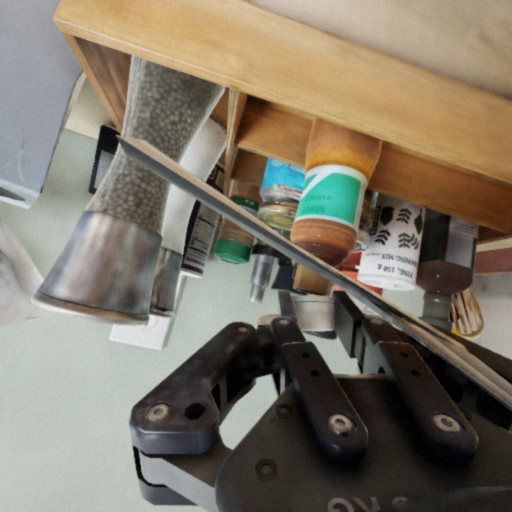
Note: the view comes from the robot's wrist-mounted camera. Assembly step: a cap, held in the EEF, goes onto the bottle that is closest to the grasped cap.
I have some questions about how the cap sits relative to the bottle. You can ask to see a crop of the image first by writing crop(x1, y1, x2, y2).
crop(270, 260, 370, 360)
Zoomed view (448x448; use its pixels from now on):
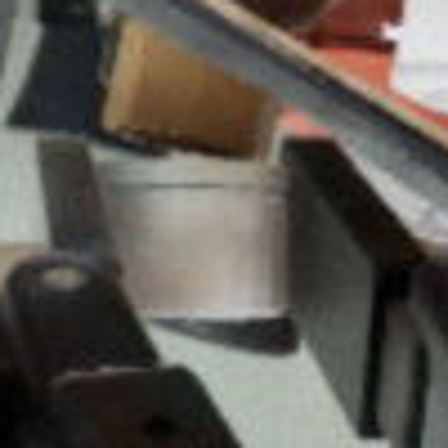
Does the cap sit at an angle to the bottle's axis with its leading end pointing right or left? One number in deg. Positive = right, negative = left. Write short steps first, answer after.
Leading end at (175, 167)
10 mm back along its center line: (177, 242)
If it were straight, that would be at (160, 239)
The difference has a component of 17.7 px right
At about 7.59 px/mm, that's 17.7 / 7.59 = 2.3 mm
Its back end leans asin(2.3 / 10) = 13° that way, so its leading end points left
Answer: -13
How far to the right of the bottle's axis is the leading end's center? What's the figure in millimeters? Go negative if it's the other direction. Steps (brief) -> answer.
Leading end at (175, 167), bottle at (184, 144)
Gap along the axis ≈ 4.6 mm
Pushed straight on, it lands at (182, 134)
Its miss has a component of 3.9 px left
Scale that way ≈ 7.18 px/mm
Offset = 3.9 / 7.18 = 0.5 mm
Answer: -0.5
